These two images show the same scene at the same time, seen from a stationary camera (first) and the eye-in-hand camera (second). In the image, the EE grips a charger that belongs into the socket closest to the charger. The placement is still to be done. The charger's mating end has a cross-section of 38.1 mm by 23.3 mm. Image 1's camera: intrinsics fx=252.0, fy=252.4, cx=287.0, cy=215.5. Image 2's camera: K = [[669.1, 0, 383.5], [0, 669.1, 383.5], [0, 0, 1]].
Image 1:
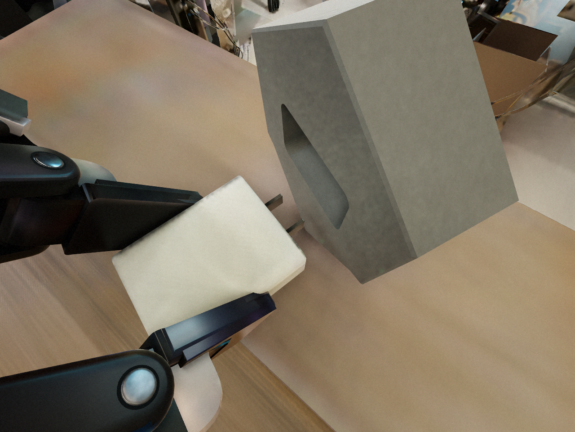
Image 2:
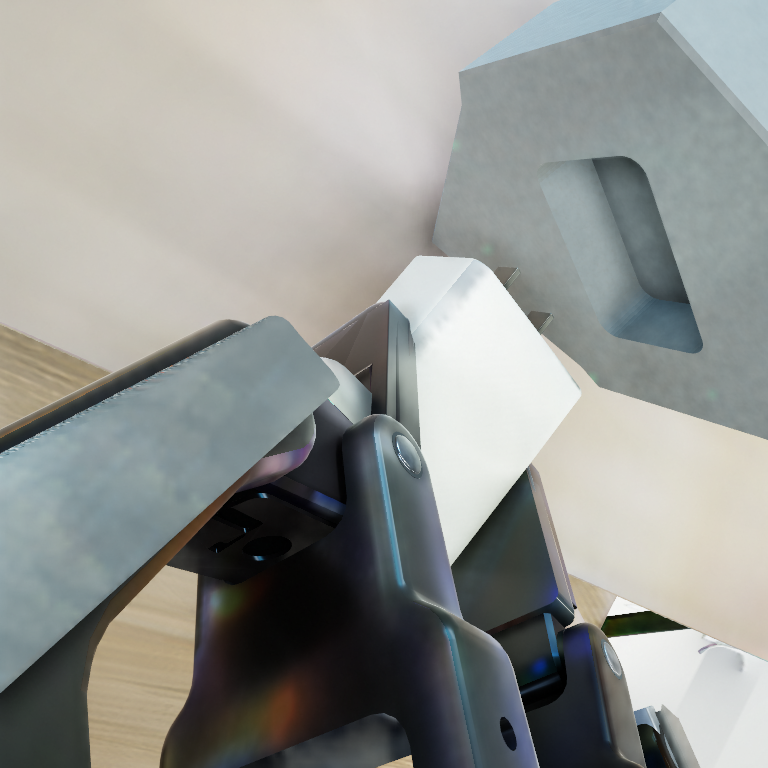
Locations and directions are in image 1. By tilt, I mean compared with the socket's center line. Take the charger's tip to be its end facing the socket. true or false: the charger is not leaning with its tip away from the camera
false
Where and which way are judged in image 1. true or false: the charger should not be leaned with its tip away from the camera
true
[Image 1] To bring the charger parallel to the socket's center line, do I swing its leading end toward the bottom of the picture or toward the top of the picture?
down
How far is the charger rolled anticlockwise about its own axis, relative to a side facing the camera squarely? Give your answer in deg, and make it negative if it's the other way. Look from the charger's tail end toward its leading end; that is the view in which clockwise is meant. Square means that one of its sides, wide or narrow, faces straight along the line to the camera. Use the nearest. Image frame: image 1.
20
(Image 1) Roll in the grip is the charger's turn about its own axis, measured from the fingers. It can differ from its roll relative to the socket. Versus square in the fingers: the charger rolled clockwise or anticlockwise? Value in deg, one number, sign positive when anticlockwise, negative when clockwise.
-2
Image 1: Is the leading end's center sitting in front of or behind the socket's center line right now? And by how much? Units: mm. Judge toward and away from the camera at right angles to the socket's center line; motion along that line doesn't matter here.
behind, 15 mm
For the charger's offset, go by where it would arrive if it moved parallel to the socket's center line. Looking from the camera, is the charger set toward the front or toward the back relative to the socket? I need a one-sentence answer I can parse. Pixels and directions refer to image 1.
It is set toward the back.
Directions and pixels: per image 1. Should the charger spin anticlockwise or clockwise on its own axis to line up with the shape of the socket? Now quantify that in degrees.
clockwise, 1°
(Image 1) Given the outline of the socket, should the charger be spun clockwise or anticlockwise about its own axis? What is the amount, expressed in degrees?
clockwise, 1°
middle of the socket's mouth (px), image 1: (310, 169)
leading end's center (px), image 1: (292, 210)
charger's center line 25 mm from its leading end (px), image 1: (235, 250)
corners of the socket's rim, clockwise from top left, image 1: (280, 98), (351, 202), (337, 232), (284, 148)
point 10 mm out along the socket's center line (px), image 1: (282, 182)
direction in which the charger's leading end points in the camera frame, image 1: [0.79, -0.57, 0.23]
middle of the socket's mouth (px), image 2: (619, 259)
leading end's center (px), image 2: (526, 291)
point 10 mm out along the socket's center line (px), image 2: (580, 293)
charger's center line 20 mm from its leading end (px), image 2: (465, 369)
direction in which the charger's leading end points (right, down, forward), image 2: [0.62, -0.76, 0.18]
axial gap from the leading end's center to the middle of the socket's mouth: 9 mm
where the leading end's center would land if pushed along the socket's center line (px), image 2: (556, 265)
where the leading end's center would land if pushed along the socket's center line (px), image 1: (312, 200)
